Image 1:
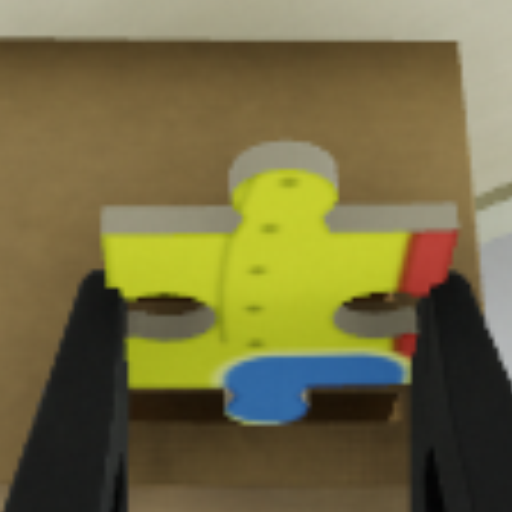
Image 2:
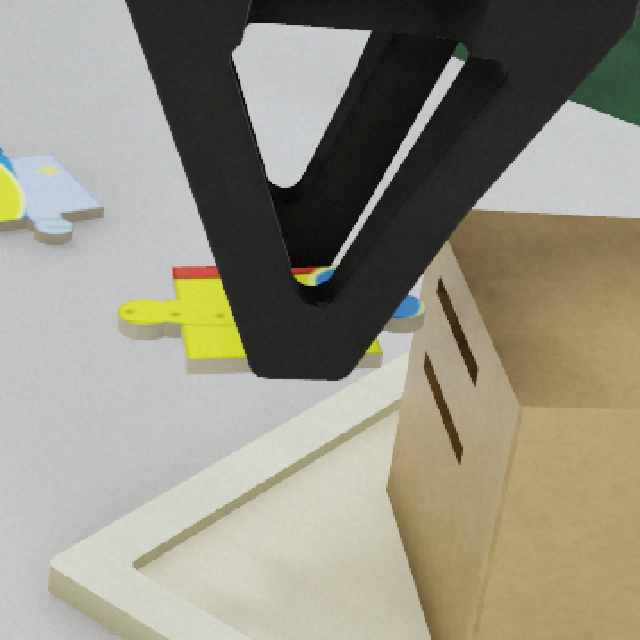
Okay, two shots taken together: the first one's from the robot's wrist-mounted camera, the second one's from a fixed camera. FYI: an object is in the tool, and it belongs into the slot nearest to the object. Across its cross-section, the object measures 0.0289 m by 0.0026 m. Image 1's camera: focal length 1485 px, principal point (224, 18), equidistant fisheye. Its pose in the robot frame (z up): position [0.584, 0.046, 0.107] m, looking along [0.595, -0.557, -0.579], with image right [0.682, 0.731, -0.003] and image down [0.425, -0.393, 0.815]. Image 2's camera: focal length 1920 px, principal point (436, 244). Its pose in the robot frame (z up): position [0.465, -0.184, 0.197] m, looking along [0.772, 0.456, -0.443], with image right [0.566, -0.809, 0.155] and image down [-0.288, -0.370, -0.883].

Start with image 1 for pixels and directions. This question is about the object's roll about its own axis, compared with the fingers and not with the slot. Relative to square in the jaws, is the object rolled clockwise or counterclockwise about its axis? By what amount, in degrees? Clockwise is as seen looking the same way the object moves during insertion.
1 deg counterclockwise

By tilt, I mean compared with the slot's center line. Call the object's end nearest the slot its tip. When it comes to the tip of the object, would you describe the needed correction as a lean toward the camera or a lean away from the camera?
Away

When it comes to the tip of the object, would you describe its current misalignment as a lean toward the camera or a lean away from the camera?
Toward

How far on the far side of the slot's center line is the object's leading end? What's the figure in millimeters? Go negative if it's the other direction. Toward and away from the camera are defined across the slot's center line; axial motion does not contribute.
-2.7
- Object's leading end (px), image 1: (264, 414)
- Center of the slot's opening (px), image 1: (261, 408)
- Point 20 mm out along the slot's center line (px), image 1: (268, 335)
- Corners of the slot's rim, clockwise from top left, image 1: (122, 392), (398, 392), (400, 421), (121, 421)
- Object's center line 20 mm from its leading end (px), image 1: (272, 324)
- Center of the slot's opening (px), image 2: (456, 329)
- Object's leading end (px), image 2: (424, 312)
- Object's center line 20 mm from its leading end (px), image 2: (297, 315)
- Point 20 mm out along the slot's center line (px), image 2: (332, 324)
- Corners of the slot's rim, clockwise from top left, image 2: (439, 274), (478, 369), (474, 388), (436, 292)
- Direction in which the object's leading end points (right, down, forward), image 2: [0.98, -0.02, 0.21]
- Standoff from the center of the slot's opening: 5.6 mm
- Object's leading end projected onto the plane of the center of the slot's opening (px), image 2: (459, 313)
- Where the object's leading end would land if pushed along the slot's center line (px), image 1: (262, 432)
